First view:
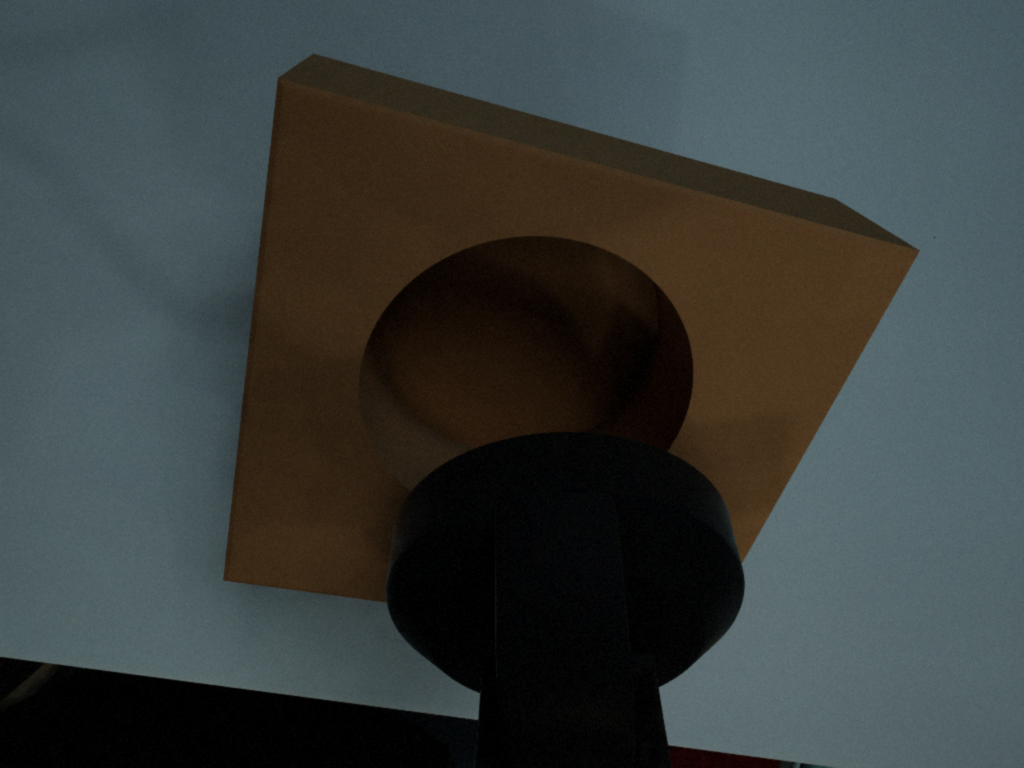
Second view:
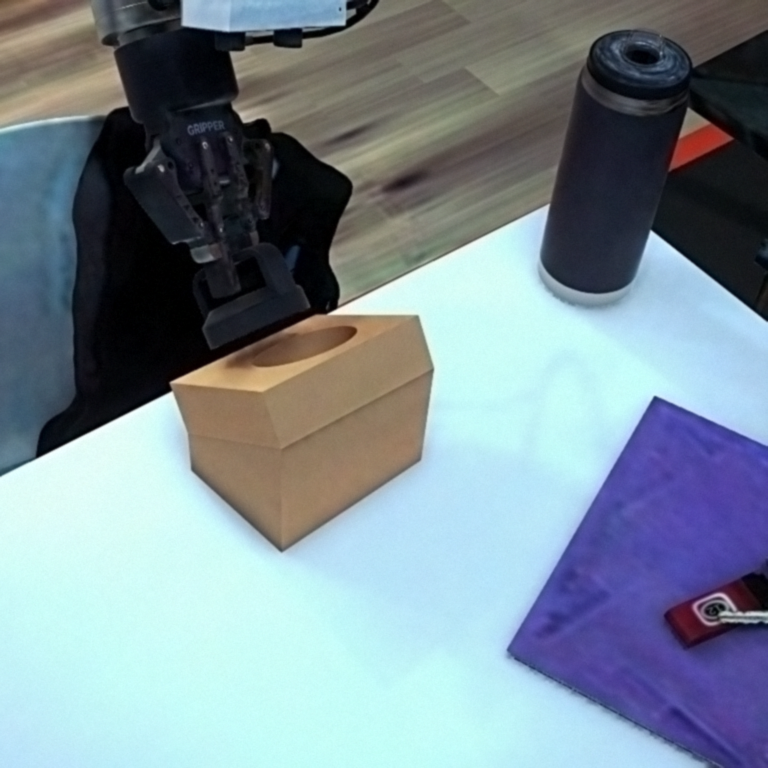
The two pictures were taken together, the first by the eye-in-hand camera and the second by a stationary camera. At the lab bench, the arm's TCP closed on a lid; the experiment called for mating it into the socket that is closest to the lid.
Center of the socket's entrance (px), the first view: [528, 397]
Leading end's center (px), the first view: [560, 546]
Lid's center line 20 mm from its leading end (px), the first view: [564, 627]
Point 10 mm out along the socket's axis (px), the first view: [532, 421]
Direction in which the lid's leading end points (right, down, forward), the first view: [0.00, -0.67, 0.74]
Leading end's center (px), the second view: [260, 328]
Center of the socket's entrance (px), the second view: [304, 346]
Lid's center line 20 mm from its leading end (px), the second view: [249, 301]
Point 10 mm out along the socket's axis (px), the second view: [300, 332]
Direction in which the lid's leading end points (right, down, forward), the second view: [0.39, 0.92, 0.08]
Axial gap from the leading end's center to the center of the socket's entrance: 18.2 mm
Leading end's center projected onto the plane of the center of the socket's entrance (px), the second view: [268, 352]
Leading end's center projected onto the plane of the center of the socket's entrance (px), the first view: [550, 495]
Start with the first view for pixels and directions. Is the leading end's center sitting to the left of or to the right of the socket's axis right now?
Right
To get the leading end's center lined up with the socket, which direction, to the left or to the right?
Left
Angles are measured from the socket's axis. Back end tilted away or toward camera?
away
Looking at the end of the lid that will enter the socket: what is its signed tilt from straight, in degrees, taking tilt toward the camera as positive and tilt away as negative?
11°
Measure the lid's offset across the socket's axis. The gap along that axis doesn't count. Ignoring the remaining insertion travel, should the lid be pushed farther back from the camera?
No.
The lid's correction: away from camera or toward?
Toward the camera.
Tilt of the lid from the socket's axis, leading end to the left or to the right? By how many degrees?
6° right
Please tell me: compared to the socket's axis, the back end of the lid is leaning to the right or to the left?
Left
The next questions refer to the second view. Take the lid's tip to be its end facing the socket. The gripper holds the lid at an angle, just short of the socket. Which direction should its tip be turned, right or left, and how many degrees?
Left, 5 degrees
